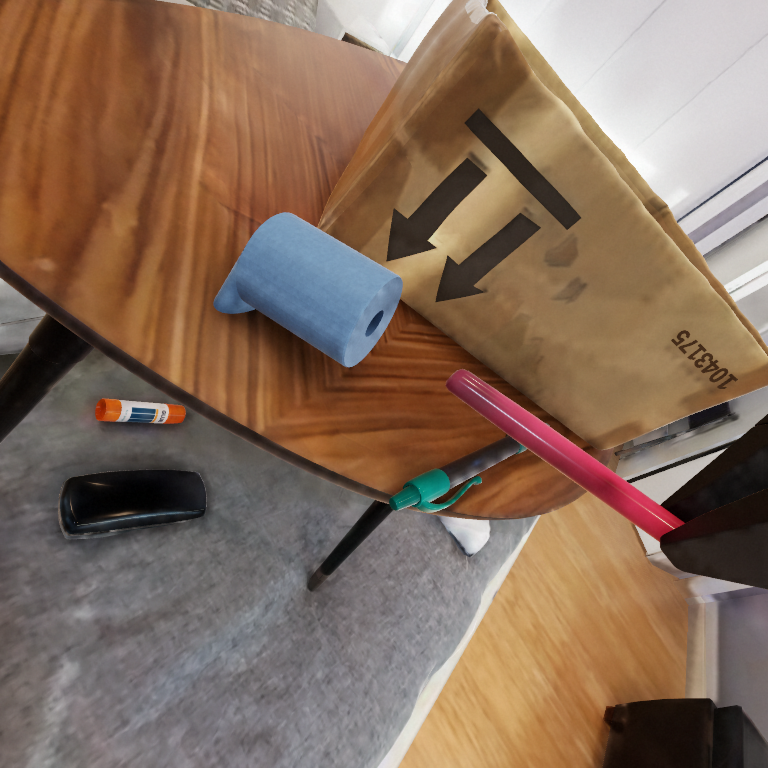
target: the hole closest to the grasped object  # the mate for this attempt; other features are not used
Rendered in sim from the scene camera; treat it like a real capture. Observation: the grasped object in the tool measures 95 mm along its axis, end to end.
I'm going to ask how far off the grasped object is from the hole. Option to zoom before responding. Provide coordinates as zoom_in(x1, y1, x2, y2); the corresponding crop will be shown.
zoom_in(290, 250, 560, 520)
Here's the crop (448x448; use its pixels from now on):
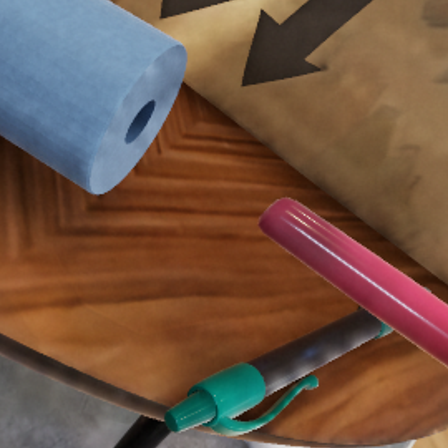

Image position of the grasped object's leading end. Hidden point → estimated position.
(265, 208)

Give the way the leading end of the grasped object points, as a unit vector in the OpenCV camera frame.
[-0.80, -0.59, 0.12]

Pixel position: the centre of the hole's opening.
(140, 122)

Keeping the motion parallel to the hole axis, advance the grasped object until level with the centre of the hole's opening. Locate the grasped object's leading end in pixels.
(137, 130)

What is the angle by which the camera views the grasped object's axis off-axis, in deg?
89°

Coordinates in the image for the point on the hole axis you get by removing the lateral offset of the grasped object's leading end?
(269, 201)

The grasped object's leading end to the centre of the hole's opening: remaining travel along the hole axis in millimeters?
30.5 mm

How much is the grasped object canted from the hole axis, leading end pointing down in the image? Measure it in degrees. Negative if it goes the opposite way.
-4

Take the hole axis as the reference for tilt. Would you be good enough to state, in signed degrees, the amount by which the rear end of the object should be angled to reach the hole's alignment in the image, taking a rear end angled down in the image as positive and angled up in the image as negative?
-4°

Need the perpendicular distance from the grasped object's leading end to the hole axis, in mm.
2.3 mm
